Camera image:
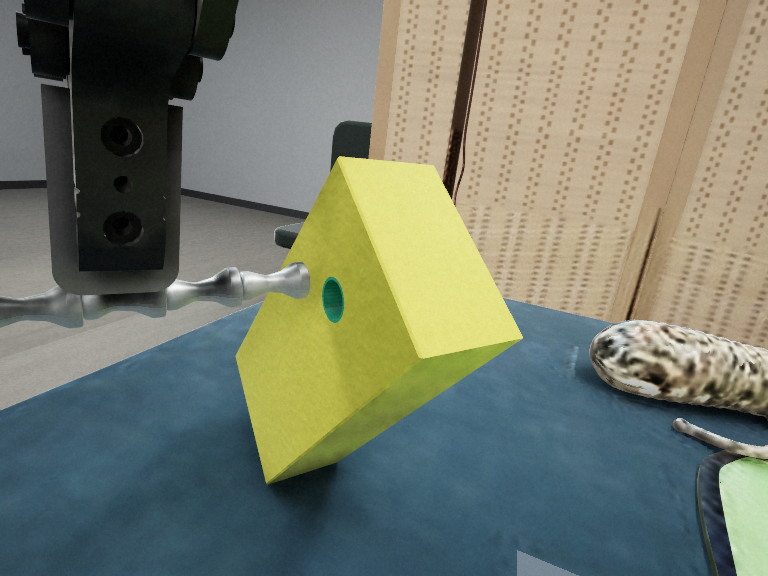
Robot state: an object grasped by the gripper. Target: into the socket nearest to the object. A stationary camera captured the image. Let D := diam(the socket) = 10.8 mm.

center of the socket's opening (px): (332, 299)
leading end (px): (303, 280)
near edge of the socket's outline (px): (342, 299)
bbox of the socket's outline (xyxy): [323, 279, 342, 319]
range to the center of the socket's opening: 12.6 cm
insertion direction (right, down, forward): [0.83, -0.07, 0.56]
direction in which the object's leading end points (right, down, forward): [0.83, -0.10, 0.55]
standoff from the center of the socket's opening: 6.7 mm
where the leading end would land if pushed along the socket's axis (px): (326, 278)

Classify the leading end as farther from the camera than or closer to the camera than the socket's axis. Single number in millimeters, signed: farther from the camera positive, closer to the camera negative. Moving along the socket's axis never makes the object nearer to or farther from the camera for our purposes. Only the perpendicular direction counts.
+2.7

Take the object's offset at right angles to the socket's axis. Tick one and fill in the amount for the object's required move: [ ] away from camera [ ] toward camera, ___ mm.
Toward camera, 2.7 mm

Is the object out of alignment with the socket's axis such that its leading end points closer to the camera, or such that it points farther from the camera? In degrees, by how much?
closer, 1°

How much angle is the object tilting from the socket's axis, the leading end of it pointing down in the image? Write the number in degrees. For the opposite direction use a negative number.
-1
